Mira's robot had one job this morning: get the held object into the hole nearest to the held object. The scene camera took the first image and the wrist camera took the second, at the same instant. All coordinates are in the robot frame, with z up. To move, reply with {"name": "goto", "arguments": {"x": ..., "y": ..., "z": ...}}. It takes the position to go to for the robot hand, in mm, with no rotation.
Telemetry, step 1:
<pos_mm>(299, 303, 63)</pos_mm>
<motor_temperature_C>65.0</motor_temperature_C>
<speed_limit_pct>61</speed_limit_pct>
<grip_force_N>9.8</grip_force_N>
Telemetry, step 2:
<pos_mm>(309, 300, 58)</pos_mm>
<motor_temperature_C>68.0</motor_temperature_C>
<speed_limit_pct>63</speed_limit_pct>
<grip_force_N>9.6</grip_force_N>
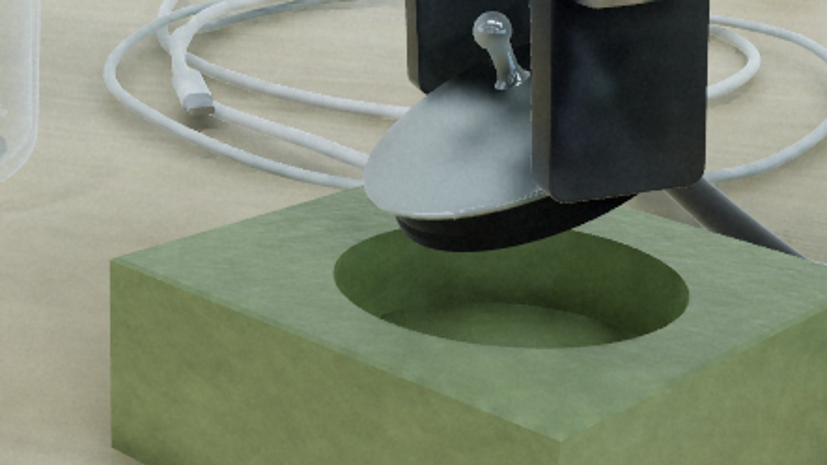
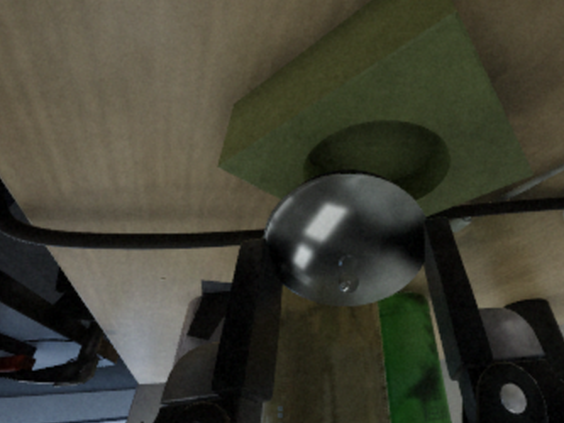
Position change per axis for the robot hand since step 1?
(10, -3, -5)
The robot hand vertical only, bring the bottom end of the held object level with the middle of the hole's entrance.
{"name": "goto", "arguments": {"x": 309, "y": 300, "z": 35}}
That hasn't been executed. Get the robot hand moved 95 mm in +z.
{"name": "goto", "arguments": {"x": 309, "y": 300, "z": 153}}
